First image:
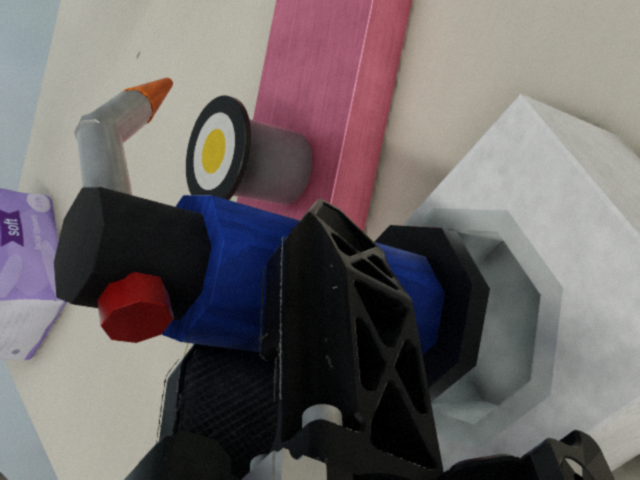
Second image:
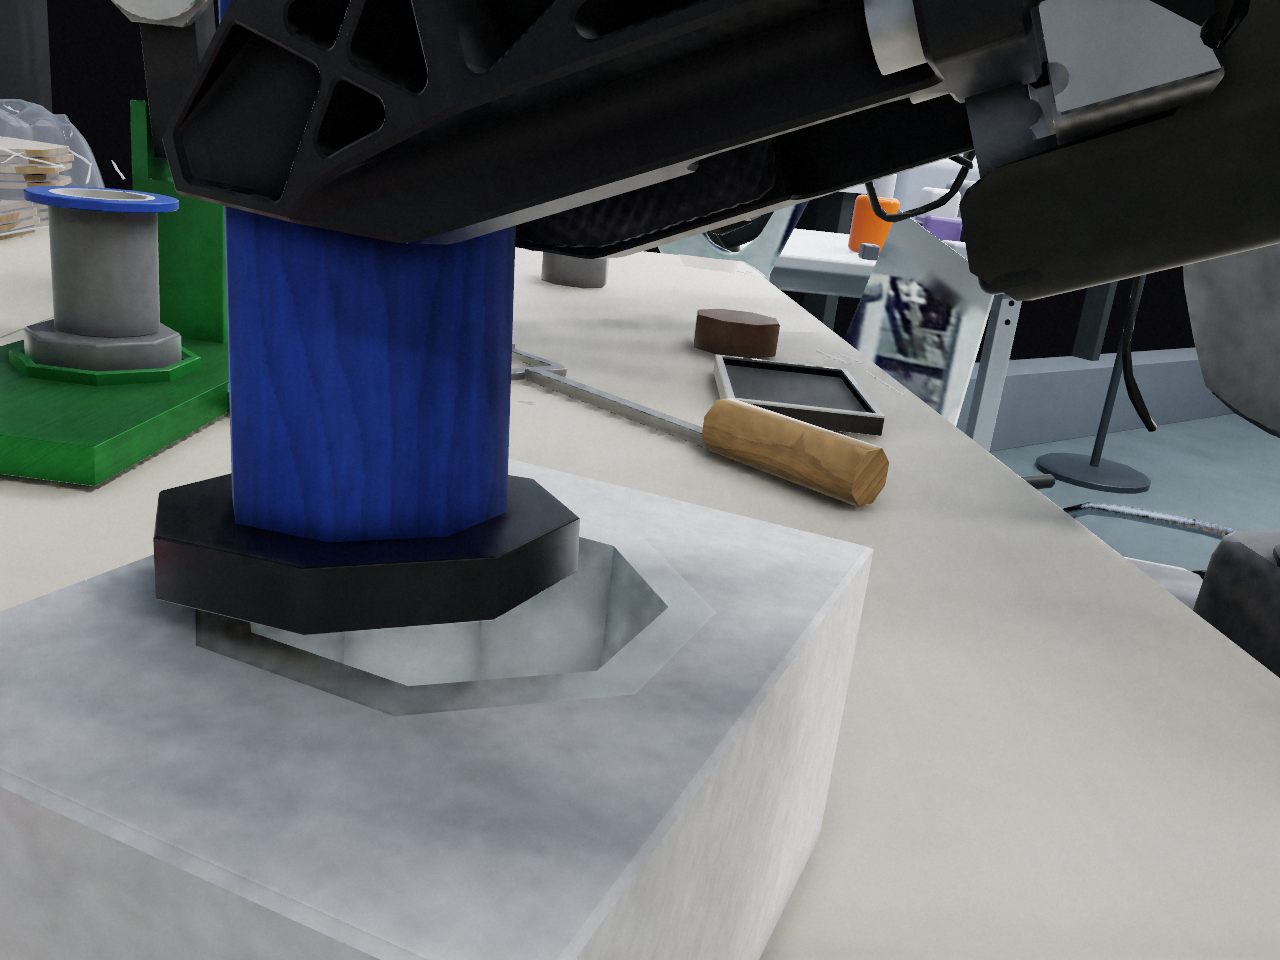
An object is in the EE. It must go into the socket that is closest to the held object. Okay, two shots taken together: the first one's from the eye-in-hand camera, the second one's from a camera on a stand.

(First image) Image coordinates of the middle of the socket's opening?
(454, 321)

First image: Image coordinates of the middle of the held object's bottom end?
(415, 313)

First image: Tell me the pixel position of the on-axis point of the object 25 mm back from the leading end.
(348, 299)

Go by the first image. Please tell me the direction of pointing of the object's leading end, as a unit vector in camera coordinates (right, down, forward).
[0.76, 0.21, 0.61]

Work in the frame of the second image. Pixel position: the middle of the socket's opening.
(456, 583)

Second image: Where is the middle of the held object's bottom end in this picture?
(369, 560)

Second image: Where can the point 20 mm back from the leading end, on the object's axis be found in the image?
(369, 394)

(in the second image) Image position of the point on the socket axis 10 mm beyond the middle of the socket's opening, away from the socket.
(461, 507)

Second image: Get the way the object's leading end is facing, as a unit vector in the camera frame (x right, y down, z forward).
[-0.06, 0.97, 0.23]

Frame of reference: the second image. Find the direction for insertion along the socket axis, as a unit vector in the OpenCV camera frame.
[-0.11, 0.95, 0.30]

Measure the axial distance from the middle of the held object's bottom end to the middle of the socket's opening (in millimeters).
3

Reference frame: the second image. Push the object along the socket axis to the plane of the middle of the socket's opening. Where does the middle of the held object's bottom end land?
(368, 586)

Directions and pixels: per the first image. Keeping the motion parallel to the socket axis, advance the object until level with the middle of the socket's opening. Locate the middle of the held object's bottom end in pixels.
(424, 314)

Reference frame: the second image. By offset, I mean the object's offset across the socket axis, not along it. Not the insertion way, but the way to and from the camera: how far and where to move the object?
2 mm farther from the camera

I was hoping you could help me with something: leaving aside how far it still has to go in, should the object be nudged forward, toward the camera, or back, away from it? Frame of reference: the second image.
back

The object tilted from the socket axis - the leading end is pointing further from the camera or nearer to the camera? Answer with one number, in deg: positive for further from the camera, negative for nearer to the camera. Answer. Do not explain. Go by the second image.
-5

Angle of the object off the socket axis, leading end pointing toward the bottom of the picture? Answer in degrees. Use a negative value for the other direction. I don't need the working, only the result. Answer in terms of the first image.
5
